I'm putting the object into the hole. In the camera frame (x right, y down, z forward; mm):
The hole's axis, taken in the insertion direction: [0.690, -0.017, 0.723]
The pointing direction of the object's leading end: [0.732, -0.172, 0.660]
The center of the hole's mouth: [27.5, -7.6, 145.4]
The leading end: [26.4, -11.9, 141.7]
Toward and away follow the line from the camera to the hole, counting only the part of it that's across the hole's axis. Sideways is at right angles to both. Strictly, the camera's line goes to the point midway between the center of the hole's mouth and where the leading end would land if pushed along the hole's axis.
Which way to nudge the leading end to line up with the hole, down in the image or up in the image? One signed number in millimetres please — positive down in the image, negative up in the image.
4.5

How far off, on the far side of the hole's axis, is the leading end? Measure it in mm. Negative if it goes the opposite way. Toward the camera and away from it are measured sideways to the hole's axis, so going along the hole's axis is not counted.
-1.4

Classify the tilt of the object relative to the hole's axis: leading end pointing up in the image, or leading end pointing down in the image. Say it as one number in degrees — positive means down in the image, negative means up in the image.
-9.3

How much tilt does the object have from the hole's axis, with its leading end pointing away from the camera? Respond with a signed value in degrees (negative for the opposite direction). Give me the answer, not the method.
-3.4
